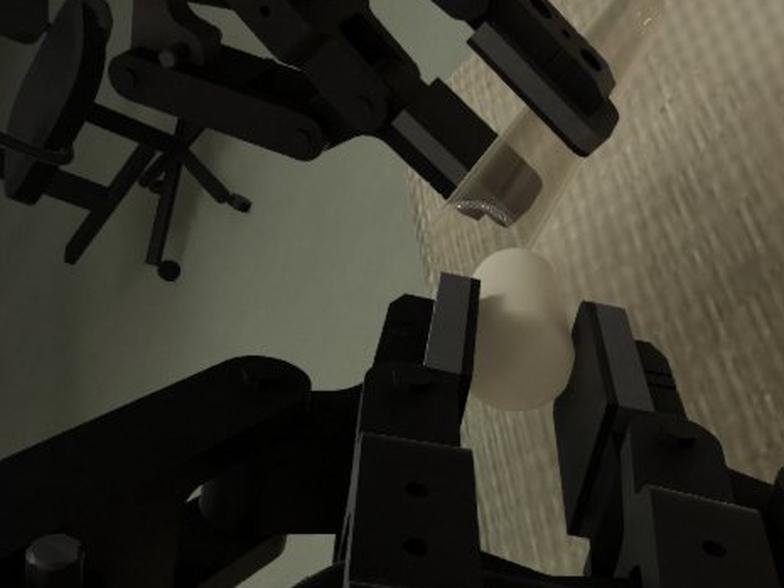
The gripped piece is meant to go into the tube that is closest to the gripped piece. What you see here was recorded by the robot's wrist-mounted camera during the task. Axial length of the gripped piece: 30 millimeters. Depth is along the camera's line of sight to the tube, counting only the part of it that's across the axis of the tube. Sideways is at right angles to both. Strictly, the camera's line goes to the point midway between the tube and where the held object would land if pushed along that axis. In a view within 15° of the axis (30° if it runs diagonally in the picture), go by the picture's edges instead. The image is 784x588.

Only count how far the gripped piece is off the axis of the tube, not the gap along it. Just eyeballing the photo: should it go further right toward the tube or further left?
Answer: It should go further left.
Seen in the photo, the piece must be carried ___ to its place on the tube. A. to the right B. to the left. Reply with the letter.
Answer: B
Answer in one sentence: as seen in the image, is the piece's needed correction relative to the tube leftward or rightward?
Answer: Its needed correction is leftward.
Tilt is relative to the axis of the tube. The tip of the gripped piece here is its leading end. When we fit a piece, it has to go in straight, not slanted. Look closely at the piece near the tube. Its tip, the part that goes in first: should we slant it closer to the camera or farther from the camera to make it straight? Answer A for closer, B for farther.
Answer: A
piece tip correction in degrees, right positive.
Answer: 12
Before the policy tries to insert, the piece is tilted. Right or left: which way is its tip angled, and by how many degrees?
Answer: Left, 12 degrees
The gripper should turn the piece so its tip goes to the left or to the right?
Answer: So the tip goes to the right.
